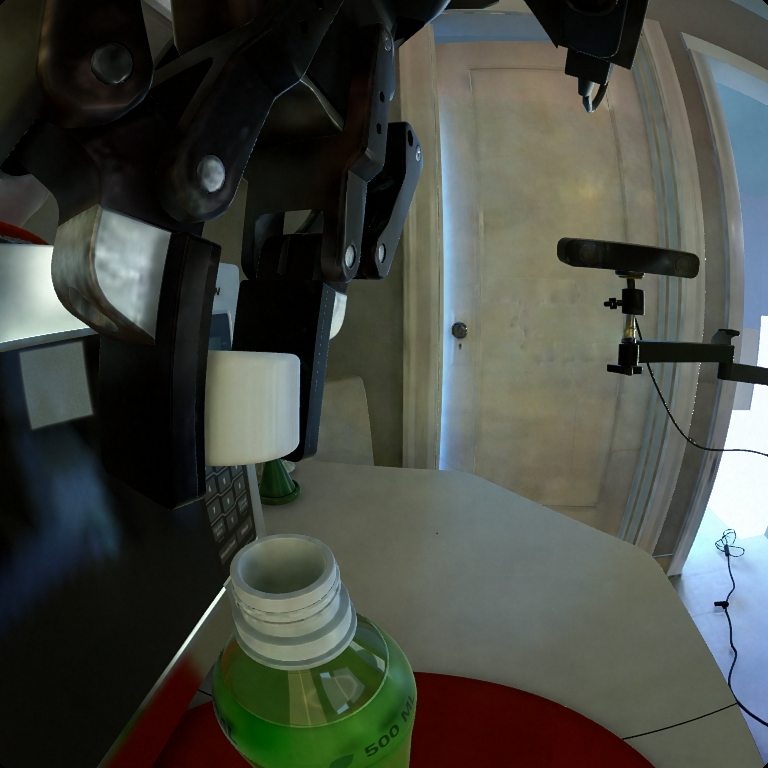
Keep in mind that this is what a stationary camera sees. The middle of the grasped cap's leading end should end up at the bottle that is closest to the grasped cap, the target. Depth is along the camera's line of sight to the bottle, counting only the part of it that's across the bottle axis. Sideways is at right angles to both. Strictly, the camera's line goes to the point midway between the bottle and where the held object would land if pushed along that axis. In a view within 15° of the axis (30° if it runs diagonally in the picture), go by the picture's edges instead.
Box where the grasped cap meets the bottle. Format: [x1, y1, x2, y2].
[30, 270, 450, 690]
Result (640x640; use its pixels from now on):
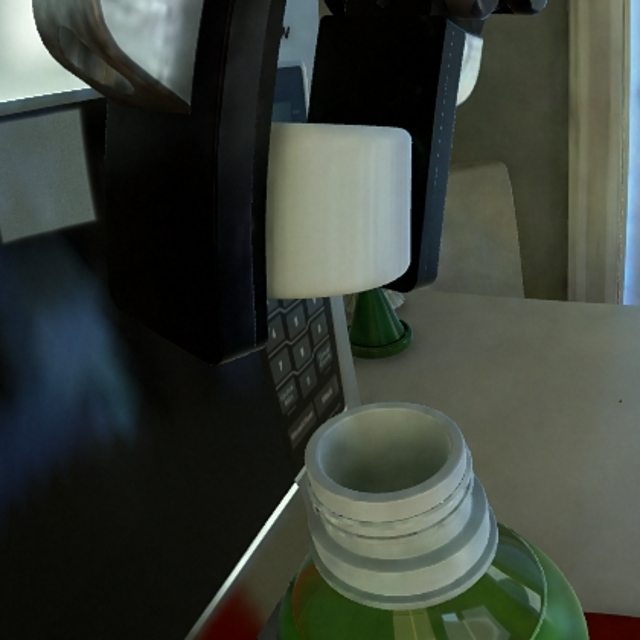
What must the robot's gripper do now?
Swing the grasped cap's rear end 7° left and 7° to the near side, pivoting on its leading end. Shift the grasped cap 8.2 mm right and 2.9 mm to the far side. Then slide it straight on.
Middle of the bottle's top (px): (383, 446)
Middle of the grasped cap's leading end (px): (290, 268)
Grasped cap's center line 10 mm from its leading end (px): (289, 186)
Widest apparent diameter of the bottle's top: 163 px
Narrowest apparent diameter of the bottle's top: 100 px
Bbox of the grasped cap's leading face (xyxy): [171, 245, 410, 302]
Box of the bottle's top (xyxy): [303, 400, 465, 502]
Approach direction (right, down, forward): [0.01, 0.98, 0.22]
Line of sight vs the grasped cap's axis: 77°
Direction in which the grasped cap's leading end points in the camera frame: [-0.04, 1.00, 0.05]
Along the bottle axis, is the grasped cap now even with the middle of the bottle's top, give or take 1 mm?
No
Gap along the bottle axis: 31.8 mm
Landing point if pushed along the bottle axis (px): (333, 467)
